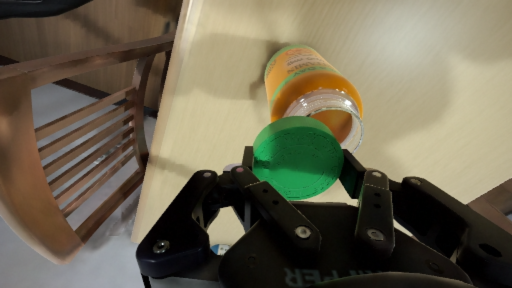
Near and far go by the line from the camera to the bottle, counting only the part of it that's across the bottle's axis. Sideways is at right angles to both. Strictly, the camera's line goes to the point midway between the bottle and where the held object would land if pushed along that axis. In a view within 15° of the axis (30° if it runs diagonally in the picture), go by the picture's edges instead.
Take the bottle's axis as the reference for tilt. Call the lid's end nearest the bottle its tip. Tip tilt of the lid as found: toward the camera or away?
As found, the tip is tilted 4.3° away from the camera.
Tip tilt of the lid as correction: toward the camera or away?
As correction, the tip should be tilted 4.3° toward the camera.
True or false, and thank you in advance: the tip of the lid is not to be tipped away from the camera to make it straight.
True
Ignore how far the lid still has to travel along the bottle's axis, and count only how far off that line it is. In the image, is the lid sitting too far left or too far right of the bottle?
Left
